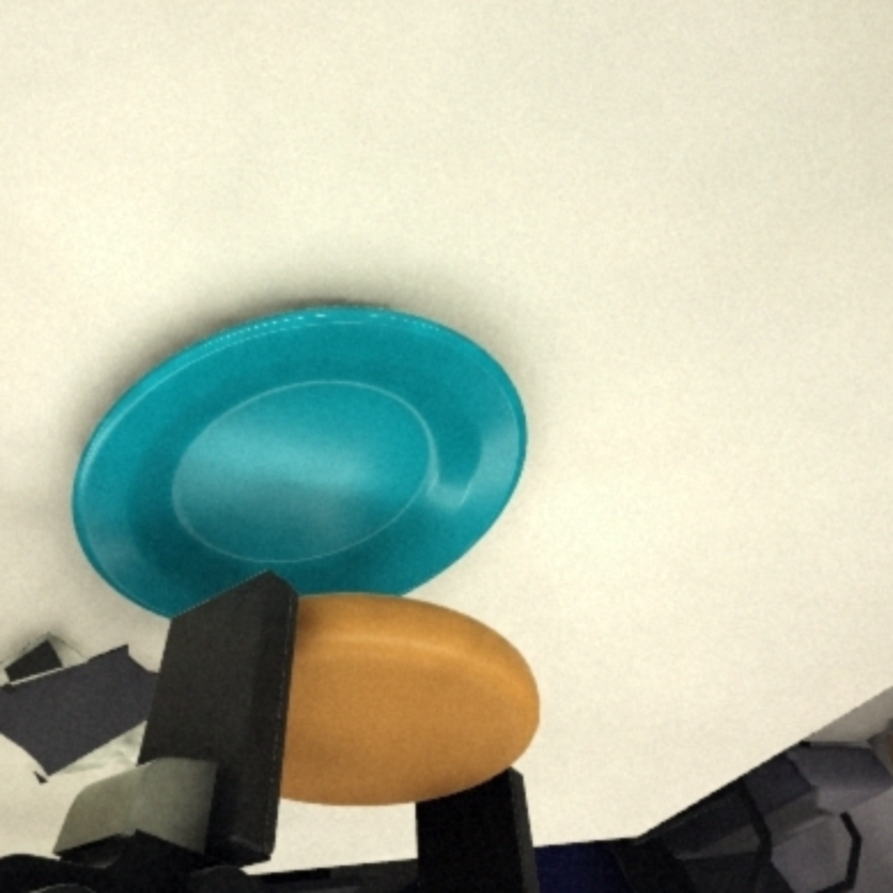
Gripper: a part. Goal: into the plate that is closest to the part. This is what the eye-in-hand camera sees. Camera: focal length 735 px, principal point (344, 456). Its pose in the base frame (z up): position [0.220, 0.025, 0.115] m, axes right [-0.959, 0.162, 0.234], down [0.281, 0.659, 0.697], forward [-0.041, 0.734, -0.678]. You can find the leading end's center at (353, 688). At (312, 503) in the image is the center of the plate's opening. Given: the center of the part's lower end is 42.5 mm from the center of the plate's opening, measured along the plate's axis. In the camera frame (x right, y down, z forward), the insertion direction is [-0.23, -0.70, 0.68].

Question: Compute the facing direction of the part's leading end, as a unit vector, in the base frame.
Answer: [-0.24, 0.07, -0.97]
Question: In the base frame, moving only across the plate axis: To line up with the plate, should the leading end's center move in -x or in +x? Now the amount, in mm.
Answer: -x, 1.9 mm
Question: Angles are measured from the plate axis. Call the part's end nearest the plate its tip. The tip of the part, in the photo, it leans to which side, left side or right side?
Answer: right
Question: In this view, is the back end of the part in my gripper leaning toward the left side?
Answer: Yes
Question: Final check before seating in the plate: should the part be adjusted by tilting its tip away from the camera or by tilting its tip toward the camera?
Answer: It should be adjusted by tilting its tip 4° toward the camera.
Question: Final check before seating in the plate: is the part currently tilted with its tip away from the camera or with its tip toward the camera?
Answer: It is tilted with its tip 4° away from the camera.
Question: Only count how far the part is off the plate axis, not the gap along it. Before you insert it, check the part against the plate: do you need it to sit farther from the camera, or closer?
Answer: Closer
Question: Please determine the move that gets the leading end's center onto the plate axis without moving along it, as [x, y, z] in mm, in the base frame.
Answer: [-1.9, -3.8, 0.0]
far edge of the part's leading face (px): (371, 761)
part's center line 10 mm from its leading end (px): (353, 740)
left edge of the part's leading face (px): (187, 697)
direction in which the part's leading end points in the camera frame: [0.02, -0.70, 0.72]
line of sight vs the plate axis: 50°
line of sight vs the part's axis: 62°
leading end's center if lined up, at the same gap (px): (360, 676)
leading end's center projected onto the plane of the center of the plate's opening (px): (307, 516)
